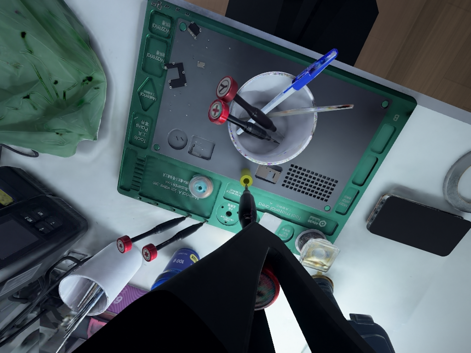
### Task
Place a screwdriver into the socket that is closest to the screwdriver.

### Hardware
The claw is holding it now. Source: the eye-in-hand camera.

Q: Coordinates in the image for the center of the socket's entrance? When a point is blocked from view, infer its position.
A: (246, 181)
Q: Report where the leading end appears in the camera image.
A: (246, 183)
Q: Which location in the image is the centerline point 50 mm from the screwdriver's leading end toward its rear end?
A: (246, 198)
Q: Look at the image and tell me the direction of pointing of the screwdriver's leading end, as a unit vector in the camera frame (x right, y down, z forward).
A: [0.06, -0.22, 0.97]
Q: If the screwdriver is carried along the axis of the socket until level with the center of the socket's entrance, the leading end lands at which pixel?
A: (246, 179)
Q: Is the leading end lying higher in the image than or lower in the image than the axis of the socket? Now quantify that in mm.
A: Higher, 2 mm
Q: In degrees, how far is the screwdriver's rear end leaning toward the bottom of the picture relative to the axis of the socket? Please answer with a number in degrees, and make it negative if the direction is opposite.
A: -1
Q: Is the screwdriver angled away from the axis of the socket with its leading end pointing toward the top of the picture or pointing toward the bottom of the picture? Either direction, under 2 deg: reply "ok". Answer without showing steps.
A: ok
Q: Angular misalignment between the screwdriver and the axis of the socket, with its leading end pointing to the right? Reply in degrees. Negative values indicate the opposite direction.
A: 0
